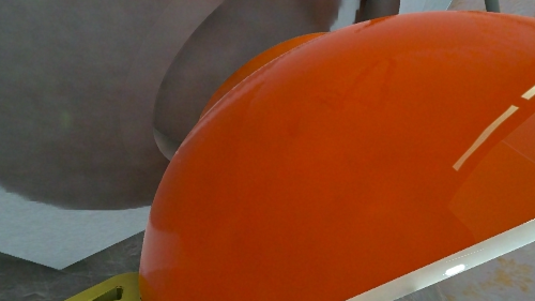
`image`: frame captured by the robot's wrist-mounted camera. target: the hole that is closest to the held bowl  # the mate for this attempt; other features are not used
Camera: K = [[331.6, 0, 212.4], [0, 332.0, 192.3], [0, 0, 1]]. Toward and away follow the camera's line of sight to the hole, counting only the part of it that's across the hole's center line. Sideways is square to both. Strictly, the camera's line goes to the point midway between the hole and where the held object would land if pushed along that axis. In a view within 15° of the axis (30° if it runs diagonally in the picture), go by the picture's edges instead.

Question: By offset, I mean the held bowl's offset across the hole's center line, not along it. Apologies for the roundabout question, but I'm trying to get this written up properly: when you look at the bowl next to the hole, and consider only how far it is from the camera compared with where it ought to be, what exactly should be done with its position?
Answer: Move it farther from the camera

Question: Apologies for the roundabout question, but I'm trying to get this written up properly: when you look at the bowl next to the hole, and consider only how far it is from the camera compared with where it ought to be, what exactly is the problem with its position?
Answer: It's too close to the camera

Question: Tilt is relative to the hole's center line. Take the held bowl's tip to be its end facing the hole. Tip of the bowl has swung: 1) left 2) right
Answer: 2

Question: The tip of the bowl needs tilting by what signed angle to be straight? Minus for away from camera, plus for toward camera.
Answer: +2°

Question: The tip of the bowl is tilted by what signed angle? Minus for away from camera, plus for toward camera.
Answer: -2°

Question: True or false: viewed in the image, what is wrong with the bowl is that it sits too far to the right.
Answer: False
